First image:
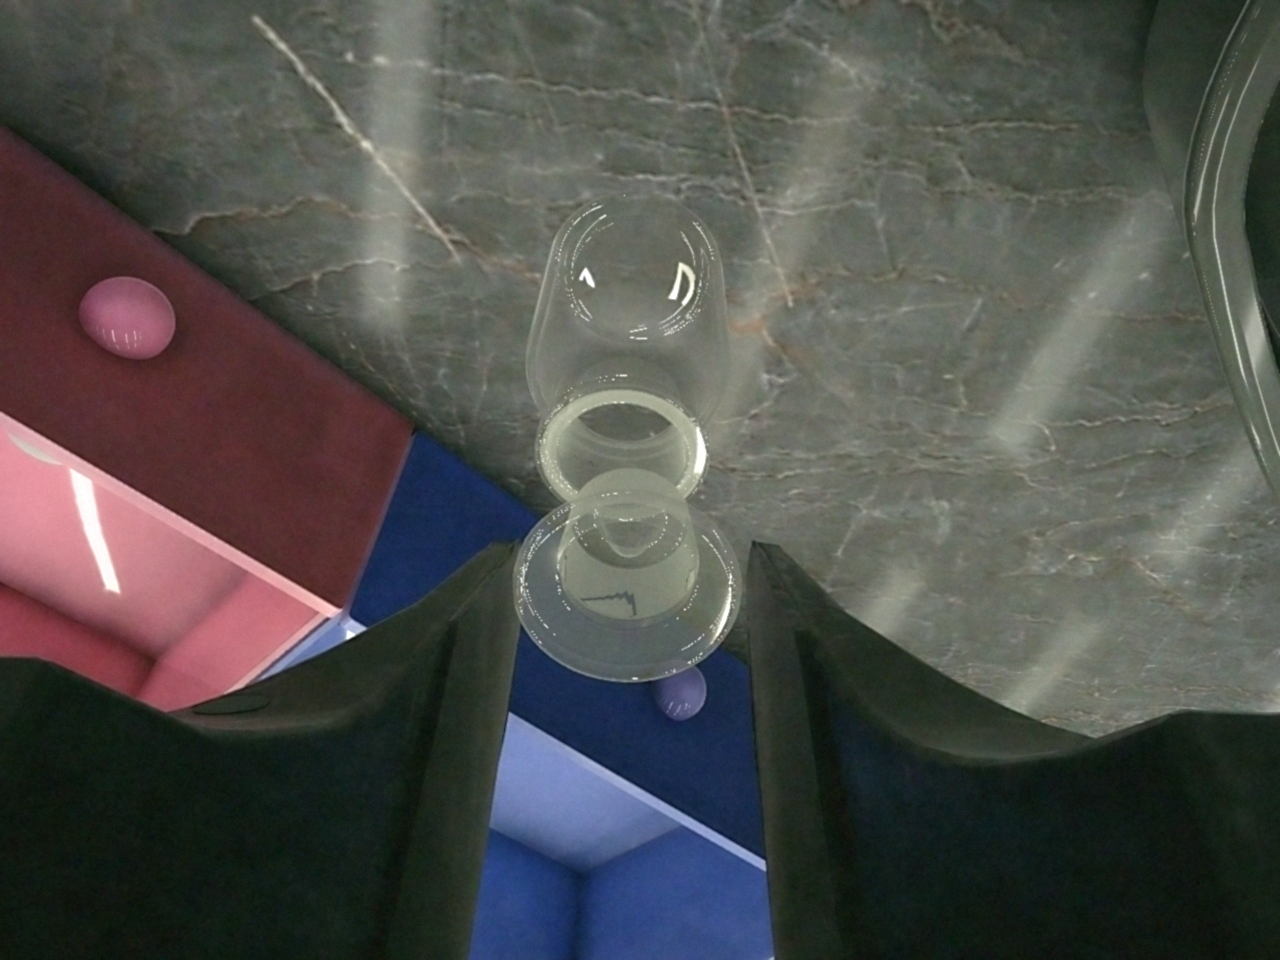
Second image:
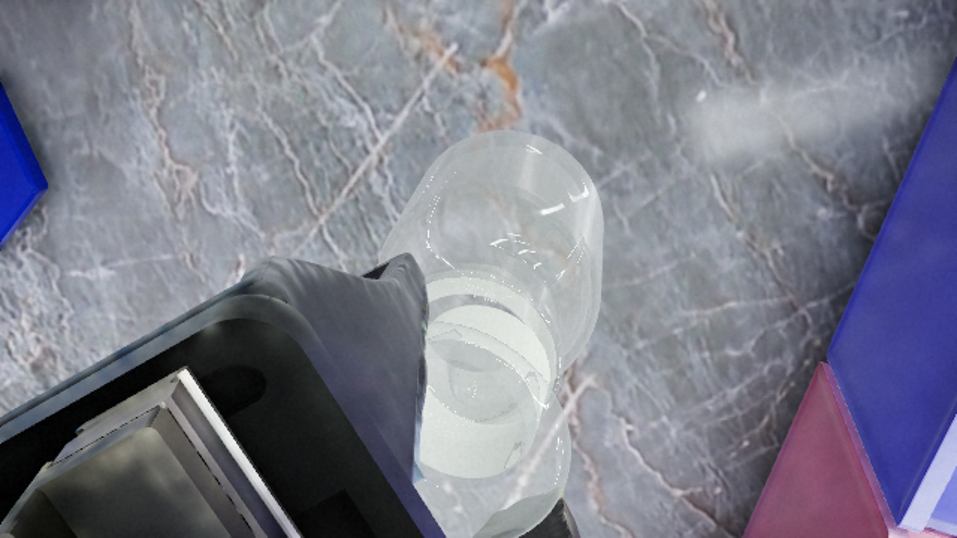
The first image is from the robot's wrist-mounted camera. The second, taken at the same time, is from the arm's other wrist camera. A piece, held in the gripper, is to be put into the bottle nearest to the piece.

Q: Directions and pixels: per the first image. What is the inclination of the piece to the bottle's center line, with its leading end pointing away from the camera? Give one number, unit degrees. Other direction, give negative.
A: 10.1
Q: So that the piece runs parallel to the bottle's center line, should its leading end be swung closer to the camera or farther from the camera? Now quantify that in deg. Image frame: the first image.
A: 10.1° closer
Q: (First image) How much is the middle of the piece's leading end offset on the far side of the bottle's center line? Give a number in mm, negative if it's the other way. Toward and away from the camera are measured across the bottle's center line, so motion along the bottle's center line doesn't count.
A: 5.9
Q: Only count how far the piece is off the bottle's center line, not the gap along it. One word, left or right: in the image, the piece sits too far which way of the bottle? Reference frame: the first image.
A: right
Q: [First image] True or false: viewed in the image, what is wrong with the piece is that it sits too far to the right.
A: True
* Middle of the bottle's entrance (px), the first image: [622, 458]
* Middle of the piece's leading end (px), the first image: [629, 520]
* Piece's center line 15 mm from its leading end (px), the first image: [628, 566]
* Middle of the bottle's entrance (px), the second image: [465, 361]
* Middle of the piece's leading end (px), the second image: [483, 366]
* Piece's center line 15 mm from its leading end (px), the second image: [457, 414]
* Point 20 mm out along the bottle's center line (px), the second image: [449, 414]
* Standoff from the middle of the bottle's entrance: 11.2 mm
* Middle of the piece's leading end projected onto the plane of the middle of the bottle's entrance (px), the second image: [490, 338]
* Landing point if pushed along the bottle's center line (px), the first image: [631, 482]
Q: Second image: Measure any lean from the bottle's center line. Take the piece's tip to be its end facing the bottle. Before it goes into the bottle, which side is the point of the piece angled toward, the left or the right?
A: It's angled toward the right.
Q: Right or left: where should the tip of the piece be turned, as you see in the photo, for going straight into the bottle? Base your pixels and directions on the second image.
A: left
